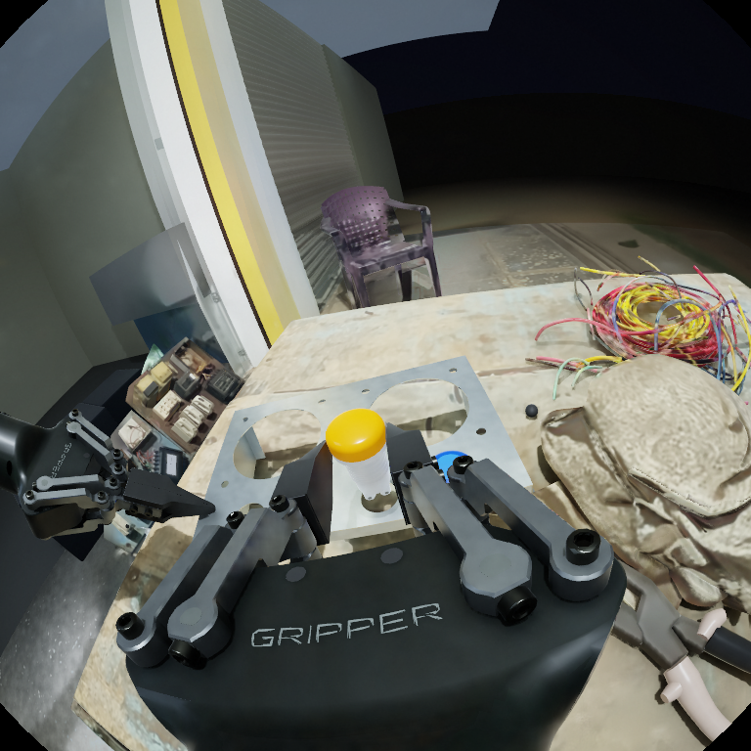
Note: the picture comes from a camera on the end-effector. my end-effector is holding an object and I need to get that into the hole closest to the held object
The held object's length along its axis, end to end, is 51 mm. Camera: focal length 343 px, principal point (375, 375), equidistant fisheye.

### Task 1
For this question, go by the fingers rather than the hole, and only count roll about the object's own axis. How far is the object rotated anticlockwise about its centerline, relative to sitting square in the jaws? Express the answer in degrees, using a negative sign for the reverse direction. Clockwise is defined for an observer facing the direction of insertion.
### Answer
4
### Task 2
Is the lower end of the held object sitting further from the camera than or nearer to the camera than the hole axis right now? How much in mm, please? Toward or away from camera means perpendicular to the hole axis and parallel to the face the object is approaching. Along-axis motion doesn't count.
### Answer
Nearer, 1.6 mm
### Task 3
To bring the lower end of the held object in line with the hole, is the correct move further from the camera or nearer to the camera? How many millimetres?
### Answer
Further, 1.6 mm
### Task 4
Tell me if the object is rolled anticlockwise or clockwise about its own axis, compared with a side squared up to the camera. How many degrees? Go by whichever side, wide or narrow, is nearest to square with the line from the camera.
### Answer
Clockwise, 4°
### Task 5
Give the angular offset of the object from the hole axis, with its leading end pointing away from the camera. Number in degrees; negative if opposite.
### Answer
1
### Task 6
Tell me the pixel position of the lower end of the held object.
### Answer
(377, 490)
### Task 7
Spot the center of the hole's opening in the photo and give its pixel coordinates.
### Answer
(379, 496)
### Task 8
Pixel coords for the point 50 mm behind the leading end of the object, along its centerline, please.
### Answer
(352, 424)
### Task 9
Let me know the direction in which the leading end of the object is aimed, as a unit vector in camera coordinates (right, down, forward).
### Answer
[0.22, 0.79, 0.57]
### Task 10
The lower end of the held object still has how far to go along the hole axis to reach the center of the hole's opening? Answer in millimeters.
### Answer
8.1 mm
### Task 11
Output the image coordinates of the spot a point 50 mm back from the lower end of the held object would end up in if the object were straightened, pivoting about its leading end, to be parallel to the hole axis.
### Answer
(350, 423)
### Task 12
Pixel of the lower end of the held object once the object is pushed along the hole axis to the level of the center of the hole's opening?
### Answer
(380, 498)
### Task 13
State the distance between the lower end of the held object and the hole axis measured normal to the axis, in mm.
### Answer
1.6 mm
